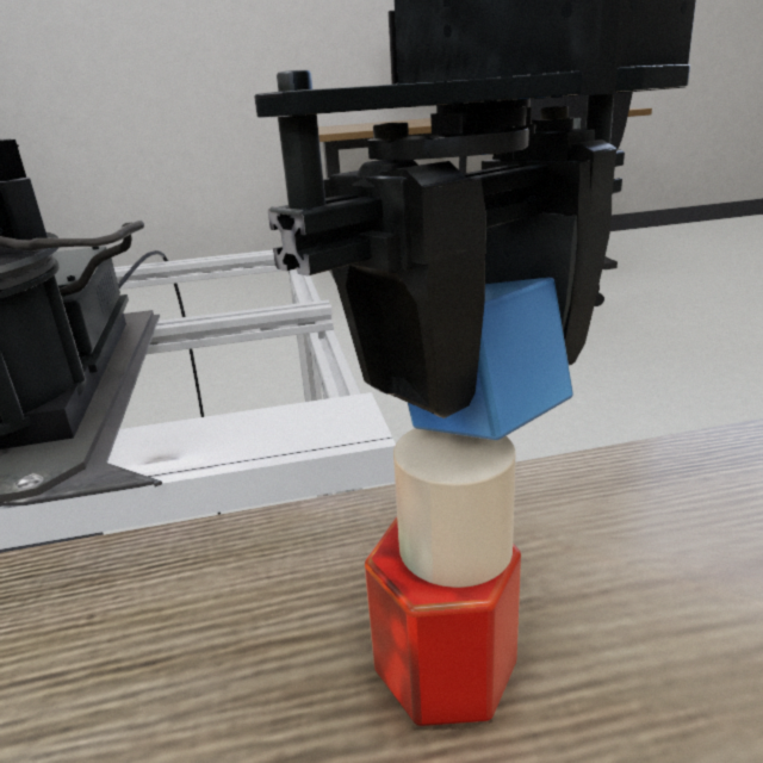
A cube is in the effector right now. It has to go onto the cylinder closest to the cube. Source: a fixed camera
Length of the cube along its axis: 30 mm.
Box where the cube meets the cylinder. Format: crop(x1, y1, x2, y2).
crop(290, 260, 640, 610)
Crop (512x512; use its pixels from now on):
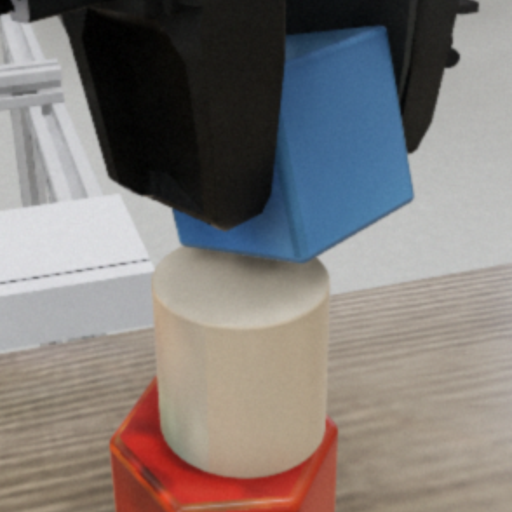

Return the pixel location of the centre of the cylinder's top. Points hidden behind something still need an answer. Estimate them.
(239, 275)

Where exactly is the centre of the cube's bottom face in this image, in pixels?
(295, 224)

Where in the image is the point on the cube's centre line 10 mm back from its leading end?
(284, 168)

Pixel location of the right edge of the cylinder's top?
(331, 276)

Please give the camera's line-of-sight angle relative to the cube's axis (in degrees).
72

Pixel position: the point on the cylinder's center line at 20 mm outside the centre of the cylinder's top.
(237, 162)

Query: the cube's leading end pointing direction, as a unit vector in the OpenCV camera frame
[0.23, 0.95, 0.23]

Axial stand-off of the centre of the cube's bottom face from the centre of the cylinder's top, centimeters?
0.43 cm

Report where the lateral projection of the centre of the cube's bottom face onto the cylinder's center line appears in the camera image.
(239, 252)

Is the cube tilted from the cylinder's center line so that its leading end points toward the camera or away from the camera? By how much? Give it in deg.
10° toward

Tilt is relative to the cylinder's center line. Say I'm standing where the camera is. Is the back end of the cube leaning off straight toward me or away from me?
Away

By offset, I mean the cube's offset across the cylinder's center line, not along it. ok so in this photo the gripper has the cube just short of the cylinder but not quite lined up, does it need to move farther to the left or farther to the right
farther to the left

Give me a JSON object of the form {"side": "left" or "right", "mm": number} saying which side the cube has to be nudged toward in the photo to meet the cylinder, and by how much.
{"side": "left", "mm": 9.2}

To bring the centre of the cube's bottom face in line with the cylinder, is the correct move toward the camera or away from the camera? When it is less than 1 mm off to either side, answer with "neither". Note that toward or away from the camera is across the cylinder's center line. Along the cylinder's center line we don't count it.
toward

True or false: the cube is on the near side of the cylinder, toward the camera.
False

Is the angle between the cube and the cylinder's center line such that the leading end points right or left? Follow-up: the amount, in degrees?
11° right

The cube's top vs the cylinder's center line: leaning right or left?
left
